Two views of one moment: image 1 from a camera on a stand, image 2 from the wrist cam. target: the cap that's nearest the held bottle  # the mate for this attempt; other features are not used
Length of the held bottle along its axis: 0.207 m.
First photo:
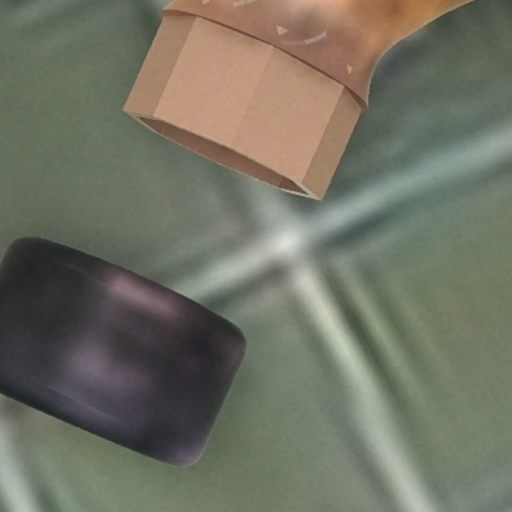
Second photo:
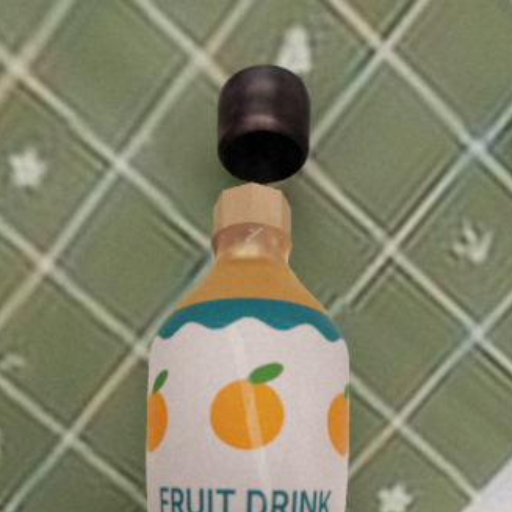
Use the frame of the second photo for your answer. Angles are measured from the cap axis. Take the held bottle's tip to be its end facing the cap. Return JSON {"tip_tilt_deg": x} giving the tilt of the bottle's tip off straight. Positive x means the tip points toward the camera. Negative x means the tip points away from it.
{"tip_tilt_deg": -5}

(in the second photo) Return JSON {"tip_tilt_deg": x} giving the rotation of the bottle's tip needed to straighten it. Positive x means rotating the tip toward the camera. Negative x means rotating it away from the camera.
{"tip_tilt_deg": 5}

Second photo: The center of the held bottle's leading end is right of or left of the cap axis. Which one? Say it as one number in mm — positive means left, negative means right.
3.2

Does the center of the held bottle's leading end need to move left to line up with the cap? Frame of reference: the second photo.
no

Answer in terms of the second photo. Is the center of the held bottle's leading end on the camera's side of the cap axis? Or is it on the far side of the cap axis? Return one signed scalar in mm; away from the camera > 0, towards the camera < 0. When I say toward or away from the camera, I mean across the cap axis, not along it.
-4.8
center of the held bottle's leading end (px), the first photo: (222, 156)
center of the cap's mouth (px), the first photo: (133, 285)
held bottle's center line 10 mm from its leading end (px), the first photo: (258, 77)
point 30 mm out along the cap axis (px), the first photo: (237, 54)
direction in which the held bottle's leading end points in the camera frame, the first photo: [-0.41, 0.91, -0.02]
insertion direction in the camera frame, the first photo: [-0.39, 0.91, -0.11]
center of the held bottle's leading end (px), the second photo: (252, 208)
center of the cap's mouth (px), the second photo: (263, 159)
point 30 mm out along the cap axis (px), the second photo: (260, 257)
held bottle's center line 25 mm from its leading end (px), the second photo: (250, 288)
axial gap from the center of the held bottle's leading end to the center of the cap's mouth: 17.2 mm
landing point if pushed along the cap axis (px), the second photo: (253, 149)
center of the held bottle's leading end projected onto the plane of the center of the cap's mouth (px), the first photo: (161, 293)
